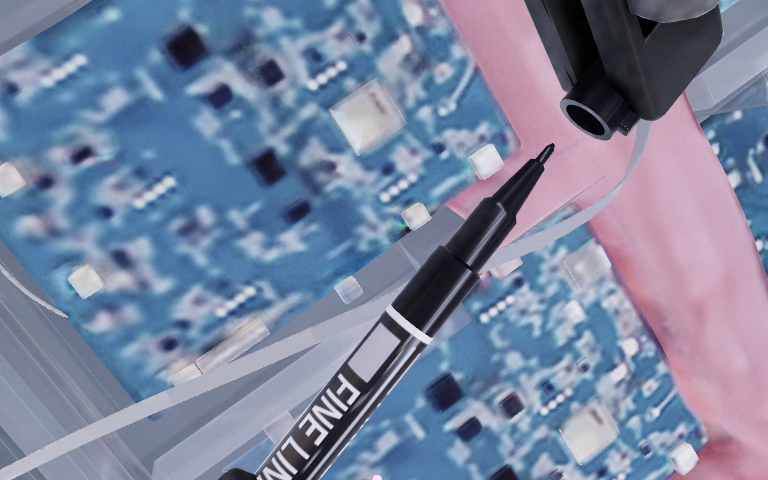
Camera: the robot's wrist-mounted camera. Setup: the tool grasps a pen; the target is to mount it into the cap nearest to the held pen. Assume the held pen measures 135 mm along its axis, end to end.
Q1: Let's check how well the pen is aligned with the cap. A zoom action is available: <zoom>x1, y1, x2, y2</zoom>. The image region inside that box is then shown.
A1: <zoom>420, 30, 650, 260</zoom>
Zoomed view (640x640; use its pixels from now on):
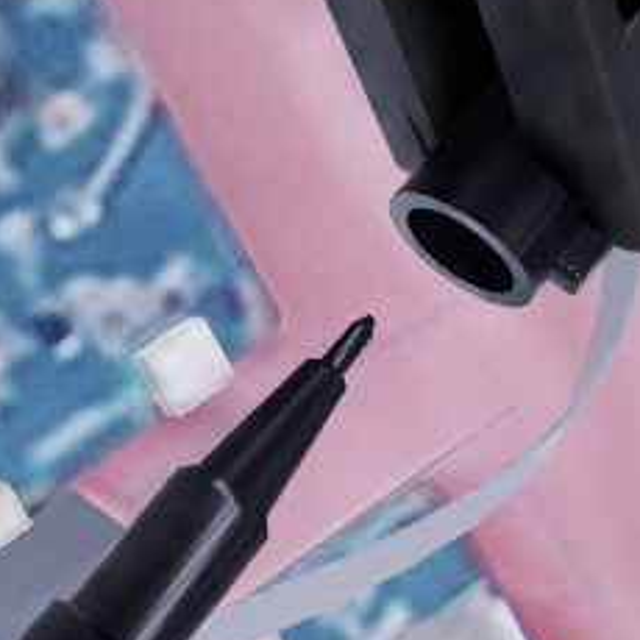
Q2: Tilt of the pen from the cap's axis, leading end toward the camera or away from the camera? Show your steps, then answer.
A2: If it were straight, the pen would be seen about 71° from end-on
It's seen about 79° from end-on
Its tail end leans 79 - 71 = 8° away from the camera, so its leading end points toward the camera
Final answer: Toward
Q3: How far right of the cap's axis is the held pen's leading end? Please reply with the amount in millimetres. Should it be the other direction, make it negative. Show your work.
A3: Leading end at (372, 317), cap at (460, 249)
Gap along the axis ≈ 7.0 mm
Pushed straight in, it lands at (439, 235)
Its miss has a component of 25.5 px left
Scale that way ≈ 15.83 px/mm
Offset = 25.5 / 15.83 = 1.6 mm
Final answer: -1.6
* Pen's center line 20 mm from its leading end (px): (173, 564)
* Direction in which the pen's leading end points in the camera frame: [0.62, -0.78, -0.04]
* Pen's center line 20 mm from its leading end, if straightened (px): (174, 558)
